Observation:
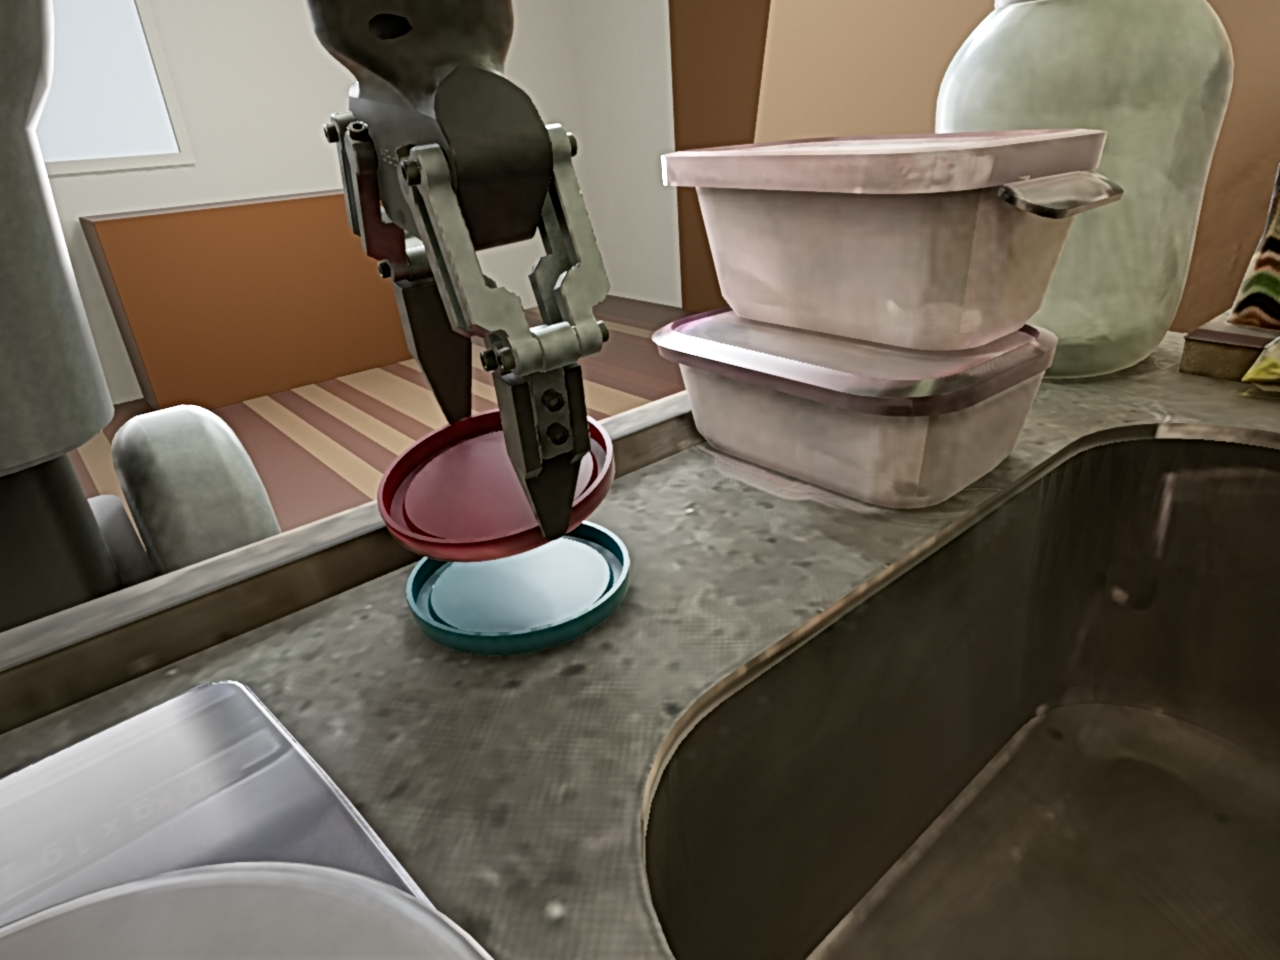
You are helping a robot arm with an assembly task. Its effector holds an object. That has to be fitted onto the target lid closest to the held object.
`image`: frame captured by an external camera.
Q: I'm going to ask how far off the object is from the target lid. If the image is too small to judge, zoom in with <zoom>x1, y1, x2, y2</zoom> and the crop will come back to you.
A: <zoom>210, 320, 680, 790</zoom>
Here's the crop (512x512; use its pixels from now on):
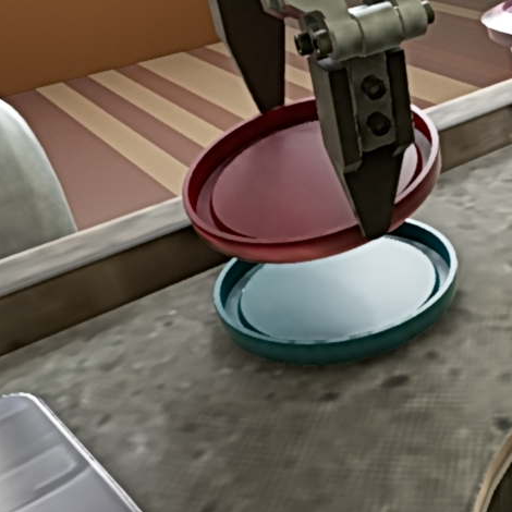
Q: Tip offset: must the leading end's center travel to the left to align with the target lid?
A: no
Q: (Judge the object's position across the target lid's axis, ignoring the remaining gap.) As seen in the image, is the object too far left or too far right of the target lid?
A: Too far left
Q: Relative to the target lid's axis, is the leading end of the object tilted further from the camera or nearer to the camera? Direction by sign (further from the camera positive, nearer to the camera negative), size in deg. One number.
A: +9
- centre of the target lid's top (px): [337, 270]
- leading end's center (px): [317, 181]
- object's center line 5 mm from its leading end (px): [313, 168]
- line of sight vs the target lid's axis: 59 degrees
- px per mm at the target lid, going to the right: 3.0
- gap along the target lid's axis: 34 mm
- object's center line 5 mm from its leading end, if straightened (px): [315, 167]
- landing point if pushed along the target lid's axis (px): [332, 270]
